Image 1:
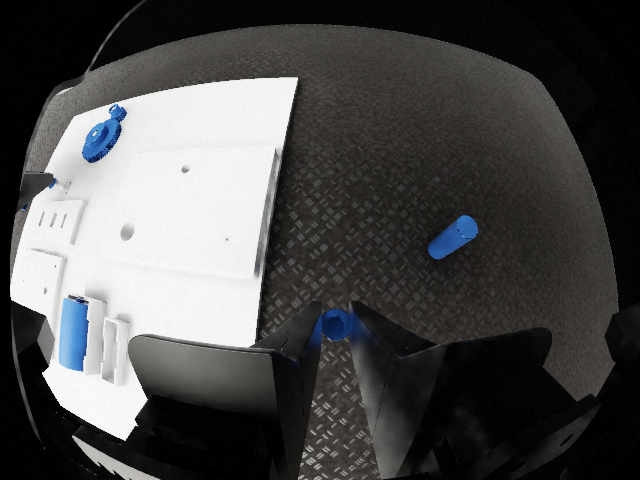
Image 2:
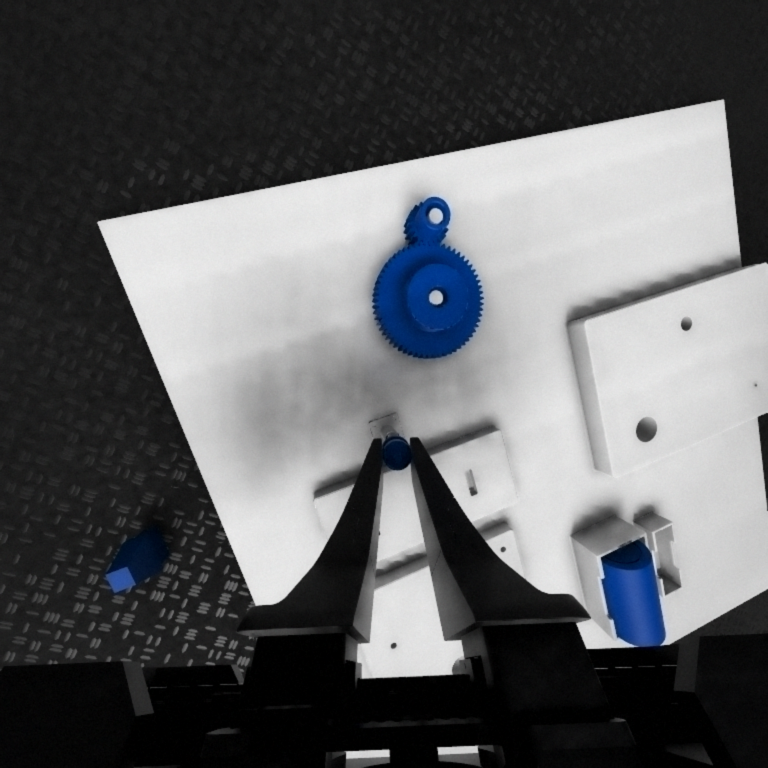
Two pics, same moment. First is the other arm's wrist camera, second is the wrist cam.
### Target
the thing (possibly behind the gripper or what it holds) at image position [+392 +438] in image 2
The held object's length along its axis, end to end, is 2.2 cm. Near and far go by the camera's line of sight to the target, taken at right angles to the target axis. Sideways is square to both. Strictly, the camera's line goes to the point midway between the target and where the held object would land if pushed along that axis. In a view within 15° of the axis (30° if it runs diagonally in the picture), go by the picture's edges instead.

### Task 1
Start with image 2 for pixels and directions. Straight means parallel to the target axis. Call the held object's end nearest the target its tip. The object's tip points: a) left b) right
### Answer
b
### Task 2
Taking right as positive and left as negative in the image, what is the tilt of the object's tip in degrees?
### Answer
9°
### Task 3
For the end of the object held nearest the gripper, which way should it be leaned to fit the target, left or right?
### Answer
right
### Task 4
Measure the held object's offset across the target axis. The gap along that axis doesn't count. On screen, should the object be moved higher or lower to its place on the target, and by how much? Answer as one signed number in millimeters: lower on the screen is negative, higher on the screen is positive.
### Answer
+5 mm
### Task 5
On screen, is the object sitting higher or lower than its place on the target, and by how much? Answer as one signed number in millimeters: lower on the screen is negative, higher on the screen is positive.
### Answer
-5 mm
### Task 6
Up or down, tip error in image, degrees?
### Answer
Down 8°
